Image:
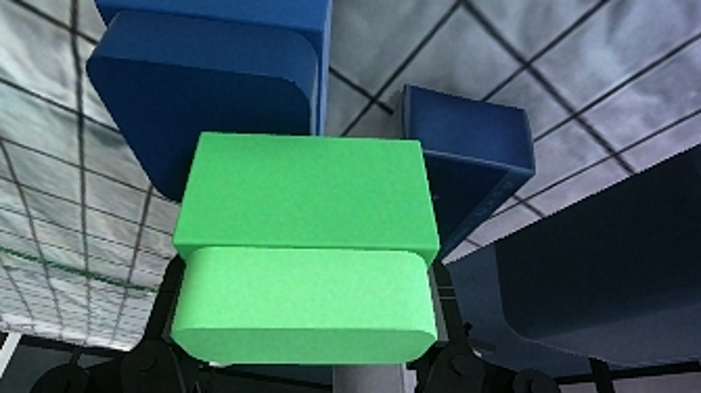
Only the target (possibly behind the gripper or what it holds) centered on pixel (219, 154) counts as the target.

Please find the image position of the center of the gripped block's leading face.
(312, 208)

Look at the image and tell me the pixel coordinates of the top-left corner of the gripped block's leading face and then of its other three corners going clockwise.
(199, 130), (420, 139), (382, 256), (240, 253)

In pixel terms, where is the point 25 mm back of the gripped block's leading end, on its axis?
(310, 267)

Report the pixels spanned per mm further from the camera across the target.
2.1

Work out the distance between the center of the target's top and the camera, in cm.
12.5 cm

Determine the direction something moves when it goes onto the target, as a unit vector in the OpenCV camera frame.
[0.08, -0.90, 0.43]

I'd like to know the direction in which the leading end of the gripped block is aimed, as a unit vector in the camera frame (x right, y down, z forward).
[-0.01, -0.87, 0.49]

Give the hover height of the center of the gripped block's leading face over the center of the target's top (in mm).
6

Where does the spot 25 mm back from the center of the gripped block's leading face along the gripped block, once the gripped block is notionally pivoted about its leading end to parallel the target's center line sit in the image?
(304, 270)

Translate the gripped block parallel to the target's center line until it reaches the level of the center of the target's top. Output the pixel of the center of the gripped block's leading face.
(314, 194)

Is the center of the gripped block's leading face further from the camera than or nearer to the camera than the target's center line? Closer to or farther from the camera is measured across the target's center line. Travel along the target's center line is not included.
further

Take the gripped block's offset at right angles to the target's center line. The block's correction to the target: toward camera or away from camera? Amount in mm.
Toward camera, 7 mm.

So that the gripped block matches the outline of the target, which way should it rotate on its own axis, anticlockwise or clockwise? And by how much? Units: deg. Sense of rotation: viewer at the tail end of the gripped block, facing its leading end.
1° clockwise

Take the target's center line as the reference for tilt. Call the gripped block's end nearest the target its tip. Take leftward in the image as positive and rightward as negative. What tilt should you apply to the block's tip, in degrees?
-4°

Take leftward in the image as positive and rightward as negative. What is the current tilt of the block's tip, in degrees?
4°

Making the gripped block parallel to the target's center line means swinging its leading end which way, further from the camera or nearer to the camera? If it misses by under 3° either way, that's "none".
nearer

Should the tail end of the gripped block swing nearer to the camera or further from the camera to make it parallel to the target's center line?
further

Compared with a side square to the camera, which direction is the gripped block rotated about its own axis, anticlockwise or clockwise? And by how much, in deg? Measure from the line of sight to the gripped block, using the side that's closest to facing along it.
1° anticlockwise
